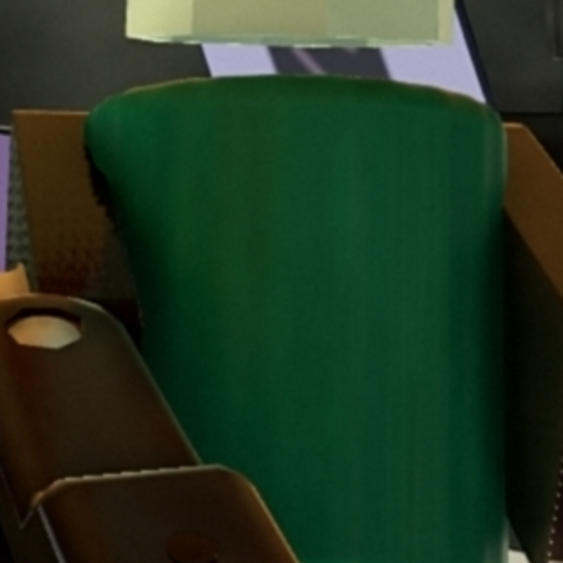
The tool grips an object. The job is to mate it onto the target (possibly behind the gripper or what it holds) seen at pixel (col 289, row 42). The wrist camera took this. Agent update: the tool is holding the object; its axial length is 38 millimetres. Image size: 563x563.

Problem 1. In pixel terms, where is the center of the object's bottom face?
(289, 112)

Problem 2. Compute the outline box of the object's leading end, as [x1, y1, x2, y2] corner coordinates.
[85, 68, 504, 149]

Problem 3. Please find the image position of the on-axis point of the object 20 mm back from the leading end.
(289, 351)

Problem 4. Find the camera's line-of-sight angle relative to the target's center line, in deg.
88 degrees

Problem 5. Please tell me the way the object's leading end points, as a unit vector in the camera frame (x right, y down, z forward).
[0.05, -0.97, 0.22]

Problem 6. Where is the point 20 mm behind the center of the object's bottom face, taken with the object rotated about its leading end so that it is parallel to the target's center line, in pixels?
(286, 350)

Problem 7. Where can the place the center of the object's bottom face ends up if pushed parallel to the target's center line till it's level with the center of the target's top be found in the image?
(290, 37)

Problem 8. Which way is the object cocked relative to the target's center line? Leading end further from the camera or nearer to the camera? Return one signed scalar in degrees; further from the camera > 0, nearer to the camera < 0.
11

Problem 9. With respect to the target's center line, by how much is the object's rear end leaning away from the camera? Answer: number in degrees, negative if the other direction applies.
-11

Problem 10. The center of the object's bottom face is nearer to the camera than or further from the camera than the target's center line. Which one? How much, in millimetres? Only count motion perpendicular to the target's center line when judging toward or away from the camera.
Can't tell exactly from this view: probably between 19 mm nearer and 0 mm. I'd look again from closer, or from another side.

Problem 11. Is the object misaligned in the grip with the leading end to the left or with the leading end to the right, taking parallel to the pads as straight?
right
